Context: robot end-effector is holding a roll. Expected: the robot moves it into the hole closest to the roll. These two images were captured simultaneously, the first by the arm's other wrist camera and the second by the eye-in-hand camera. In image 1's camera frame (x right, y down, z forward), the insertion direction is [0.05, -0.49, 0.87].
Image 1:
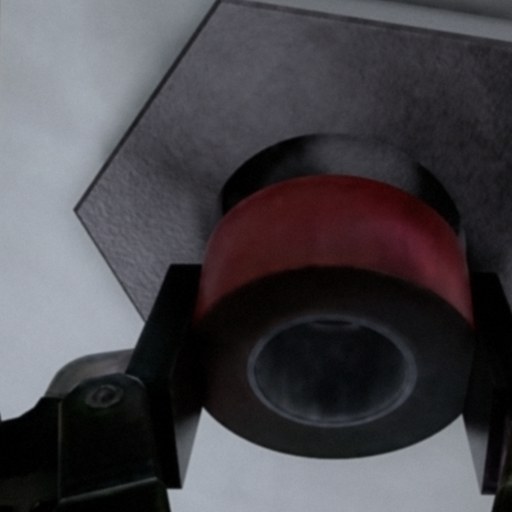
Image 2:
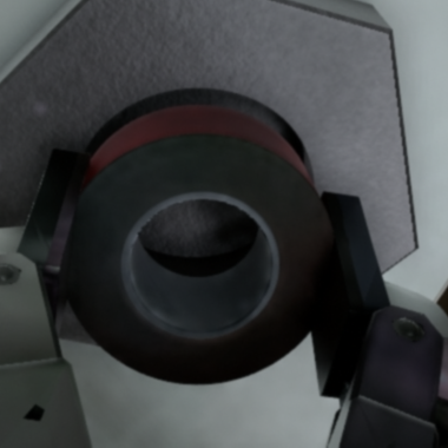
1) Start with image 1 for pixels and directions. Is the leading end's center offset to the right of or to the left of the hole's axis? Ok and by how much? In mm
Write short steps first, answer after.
Leading end at [335, 277], hole at [336, 250]
Gap along the axis ≈ 10.3 mm
Pushed straight in, it lands at [338, 251]
Its miss has a component of 2.1 px right
Scale that way ≈ 4.73 px/mm
Offset = 2.1 / 4.73 = 0.4 mm
Answer: 0.4 mm right
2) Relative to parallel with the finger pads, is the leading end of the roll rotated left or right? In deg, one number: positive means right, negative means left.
0
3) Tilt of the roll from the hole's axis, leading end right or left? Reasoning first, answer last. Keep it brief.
Leading end at [335, 277]
20 mm back along its center line: [333, 353]
If it were straight, that would be at [328, 338]
The difference has a component of 7.0 px right
At about 5.64 px/mm, that's 7.0 / 5.64 = 1.2 mm
Its rear end leans asin(1.2 / 20) = 3° that way, so its leading end points left
Answer: left
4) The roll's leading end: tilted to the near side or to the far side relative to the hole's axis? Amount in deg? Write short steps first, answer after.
If it were straight, the roll would be seen about 33° from end-on
It's seen about 43° from end-on
Its rear end leans 43 - 33 = 10° to the far side, so its leading end points to the near side
Answer: 10° to the near side
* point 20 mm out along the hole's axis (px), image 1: [330, 304]
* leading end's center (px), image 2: [196, 220]
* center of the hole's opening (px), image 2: [196, 197]
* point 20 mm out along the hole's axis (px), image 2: [200, 246]
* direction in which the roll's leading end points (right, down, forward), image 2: [-0.04, -0.33, 0.94]
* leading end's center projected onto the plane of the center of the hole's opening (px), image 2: [194, 196]
